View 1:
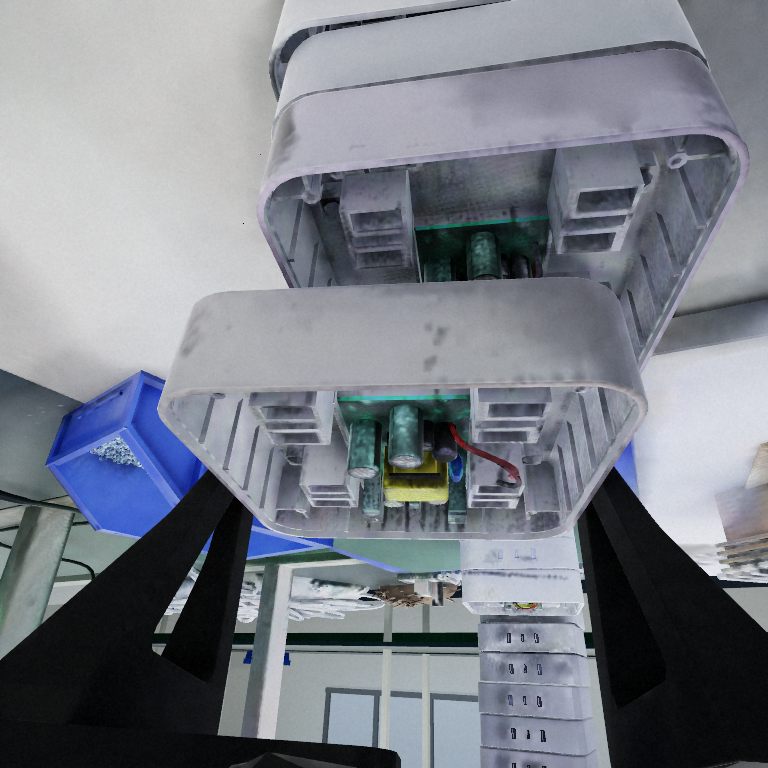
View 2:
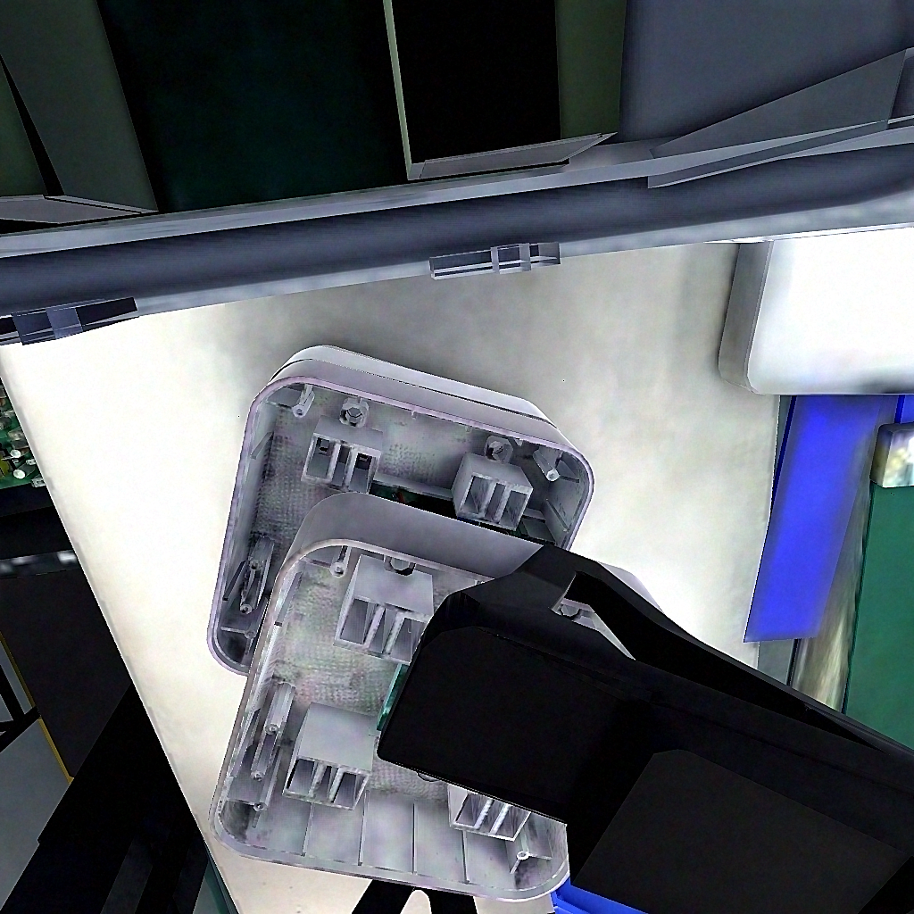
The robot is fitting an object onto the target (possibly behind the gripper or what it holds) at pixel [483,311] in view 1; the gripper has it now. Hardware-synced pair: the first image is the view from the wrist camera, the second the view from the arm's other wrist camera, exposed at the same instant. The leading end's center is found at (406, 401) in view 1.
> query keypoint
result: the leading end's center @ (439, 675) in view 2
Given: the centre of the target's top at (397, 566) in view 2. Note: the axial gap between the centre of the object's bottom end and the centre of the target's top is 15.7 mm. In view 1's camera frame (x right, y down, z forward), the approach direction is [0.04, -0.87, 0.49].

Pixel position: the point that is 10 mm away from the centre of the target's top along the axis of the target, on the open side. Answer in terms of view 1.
(486, 344)

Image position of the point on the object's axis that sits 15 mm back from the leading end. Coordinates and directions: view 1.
(405, 452)

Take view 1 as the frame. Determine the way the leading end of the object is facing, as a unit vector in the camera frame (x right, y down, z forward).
[0.04, -0.85, 0.53]

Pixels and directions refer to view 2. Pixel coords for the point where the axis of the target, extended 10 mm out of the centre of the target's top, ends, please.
(398, 587)

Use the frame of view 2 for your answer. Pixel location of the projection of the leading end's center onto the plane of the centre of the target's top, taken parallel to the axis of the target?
(435, 637)

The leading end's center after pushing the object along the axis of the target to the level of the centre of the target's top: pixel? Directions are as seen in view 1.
(407, 353)

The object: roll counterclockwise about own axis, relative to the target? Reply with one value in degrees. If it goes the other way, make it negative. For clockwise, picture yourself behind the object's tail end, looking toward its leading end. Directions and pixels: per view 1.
-3

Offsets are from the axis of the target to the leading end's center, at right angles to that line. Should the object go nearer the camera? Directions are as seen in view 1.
Yes

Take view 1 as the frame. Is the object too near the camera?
No

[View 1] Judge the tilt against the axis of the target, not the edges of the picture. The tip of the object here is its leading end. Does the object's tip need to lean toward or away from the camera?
It needs to lean toward the camera.

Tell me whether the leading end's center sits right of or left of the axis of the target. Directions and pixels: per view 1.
Left

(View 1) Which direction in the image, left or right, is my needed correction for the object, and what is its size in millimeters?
Right, 20.6 mm

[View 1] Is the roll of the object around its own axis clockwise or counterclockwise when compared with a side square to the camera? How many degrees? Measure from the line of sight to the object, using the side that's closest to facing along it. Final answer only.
5° counterclockwise

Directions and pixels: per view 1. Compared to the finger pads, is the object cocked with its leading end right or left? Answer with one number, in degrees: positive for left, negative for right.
1

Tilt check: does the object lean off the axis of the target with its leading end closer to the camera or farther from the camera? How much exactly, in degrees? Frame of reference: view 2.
1° farther

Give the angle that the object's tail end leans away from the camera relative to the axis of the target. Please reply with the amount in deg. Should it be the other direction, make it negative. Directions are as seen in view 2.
-1

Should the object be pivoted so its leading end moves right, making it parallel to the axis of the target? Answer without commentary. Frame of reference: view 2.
No

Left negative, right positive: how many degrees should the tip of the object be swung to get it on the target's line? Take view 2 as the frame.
-3°
